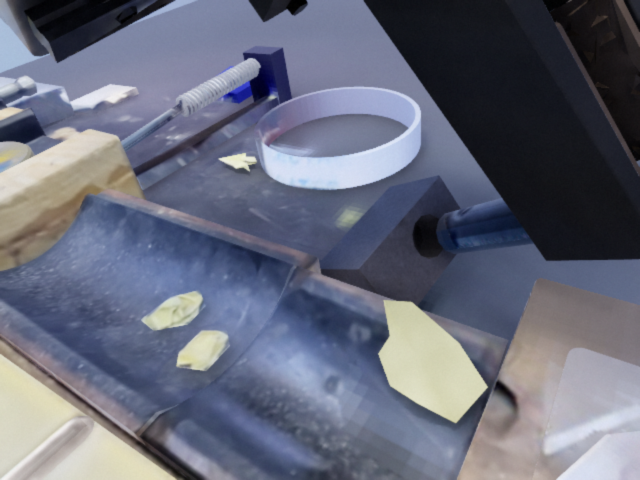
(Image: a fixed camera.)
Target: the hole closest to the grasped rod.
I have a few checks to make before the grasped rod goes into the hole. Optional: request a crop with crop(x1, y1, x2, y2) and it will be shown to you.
crop(370, 140, 560, 330)
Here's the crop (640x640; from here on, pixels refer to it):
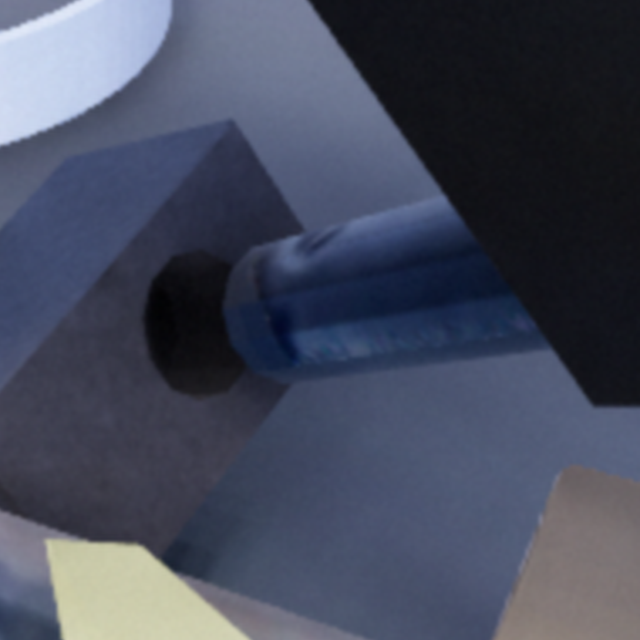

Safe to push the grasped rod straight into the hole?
No. Tilt the grasped rod's back end 4° down in the image and 10° farther from the camera, pivoting on its leading end. Shift the grasped rod 0.6 mm down in the image and 7.0 mm closer to the camera. Then guide it straight in.
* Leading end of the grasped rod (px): (283, 312)
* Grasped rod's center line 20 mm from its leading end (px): (426, 283)
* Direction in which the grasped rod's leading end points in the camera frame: [-0.34, 0.11, 0.93]
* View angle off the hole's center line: 44°
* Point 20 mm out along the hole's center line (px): (364, 312)
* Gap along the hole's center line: 4.3 mm
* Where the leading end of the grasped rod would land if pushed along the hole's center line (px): (251, 314)
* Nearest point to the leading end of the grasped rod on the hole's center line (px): (232, 322)
